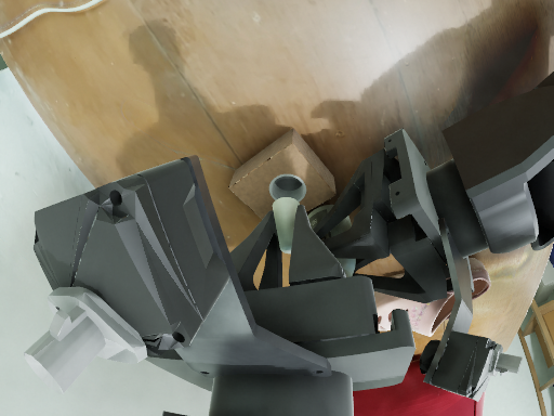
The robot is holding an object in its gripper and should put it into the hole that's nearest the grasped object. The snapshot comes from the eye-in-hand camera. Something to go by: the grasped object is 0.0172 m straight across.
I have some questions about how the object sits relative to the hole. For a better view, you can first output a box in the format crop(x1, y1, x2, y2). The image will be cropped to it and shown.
crop(200, 120, 350, 270)
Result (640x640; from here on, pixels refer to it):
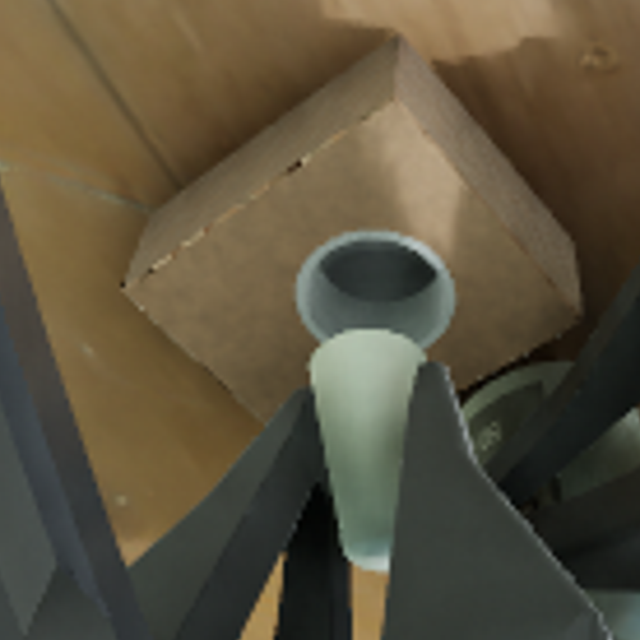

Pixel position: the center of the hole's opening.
(375, 298)

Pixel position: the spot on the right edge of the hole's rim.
(445, 305)

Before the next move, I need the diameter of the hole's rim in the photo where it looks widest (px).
140

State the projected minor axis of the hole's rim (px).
114

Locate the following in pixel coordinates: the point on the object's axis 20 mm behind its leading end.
(370, 480)

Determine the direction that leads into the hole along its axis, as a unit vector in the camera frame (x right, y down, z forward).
[0.09, -0.62, 0.78]

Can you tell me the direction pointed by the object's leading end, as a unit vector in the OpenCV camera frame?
[0.01, -0.78, 0.63]

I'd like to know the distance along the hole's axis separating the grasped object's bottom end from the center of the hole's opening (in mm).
23.6

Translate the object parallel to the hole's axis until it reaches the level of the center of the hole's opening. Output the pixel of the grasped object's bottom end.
(377, 276)

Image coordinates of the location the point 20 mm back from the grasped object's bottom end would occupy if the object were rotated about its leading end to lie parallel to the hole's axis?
(359, 458)

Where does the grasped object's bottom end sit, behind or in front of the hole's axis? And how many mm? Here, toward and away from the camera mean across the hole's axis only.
4.3 mm in front

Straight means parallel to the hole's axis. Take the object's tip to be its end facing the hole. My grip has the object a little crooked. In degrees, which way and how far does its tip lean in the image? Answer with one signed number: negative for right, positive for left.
5°

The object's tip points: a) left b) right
a

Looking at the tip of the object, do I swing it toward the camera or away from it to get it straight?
Away
